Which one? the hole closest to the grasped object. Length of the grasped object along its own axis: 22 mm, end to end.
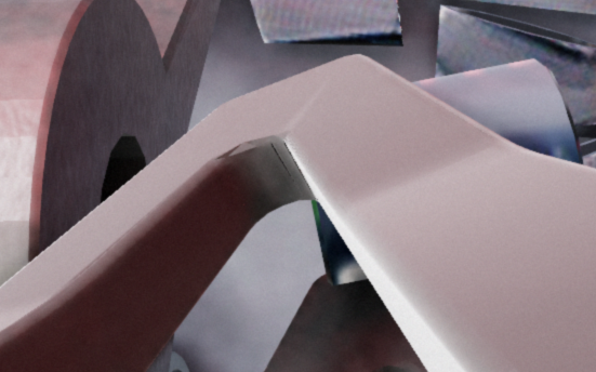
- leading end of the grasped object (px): [310, 196]
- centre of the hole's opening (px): [128, 234]
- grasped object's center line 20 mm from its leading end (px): [532, 150]
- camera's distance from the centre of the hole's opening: 9.4 cm
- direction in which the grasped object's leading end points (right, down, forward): [-0.98, 0.20, -0.03]
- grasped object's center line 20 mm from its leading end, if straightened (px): [541, 192]
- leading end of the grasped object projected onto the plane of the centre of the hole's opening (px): [104, 199]
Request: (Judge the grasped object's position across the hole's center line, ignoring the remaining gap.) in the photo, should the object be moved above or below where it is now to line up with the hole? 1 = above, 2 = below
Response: 2
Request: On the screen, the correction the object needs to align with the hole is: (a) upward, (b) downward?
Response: (b) downward
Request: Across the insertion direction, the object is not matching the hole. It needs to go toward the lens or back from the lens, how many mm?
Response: Back from the lens, 7.7 mm.
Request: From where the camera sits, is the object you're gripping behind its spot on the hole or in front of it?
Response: In front
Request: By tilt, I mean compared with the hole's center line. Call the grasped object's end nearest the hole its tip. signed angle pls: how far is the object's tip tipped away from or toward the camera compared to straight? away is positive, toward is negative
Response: -4°
